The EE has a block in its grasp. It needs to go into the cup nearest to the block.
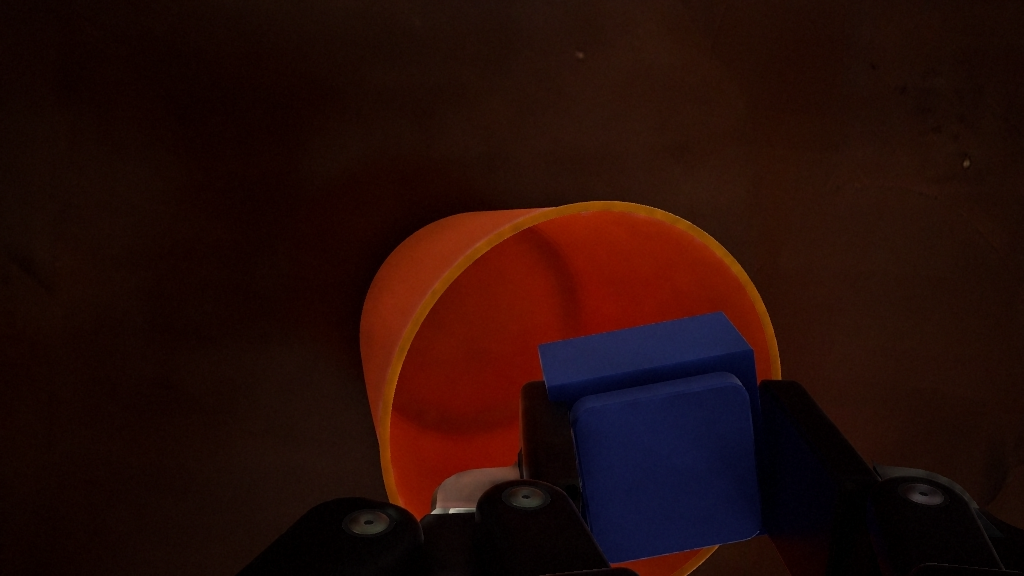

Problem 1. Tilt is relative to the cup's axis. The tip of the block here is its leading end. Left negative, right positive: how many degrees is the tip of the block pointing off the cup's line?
15°
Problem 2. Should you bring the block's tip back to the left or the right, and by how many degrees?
The left, 15°
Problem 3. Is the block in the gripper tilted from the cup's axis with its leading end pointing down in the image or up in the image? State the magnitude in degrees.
6° up
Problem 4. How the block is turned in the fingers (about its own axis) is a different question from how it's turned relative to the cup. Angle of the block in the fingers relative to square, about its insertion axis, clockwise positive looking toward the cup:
-12°
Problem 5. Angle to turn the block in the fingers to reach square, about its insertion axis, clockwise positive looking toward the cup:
+12°
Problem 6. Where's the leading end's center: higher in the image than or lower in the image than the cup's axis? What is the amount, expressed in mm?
2.6 mm higher
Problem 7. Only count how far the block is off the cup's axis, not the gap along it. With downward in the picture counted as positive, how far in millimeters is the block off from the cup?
-2.6 mm
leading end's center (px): [642, 412]
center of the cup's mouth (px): [592, 416]
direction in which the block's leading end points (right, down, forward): [-0.05, -0.28, 0.96]
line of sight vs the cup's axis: 28°
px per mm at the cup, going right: 5.3
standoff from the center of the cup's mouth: 8.1 mm
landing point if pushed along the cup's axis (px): [623, 399]
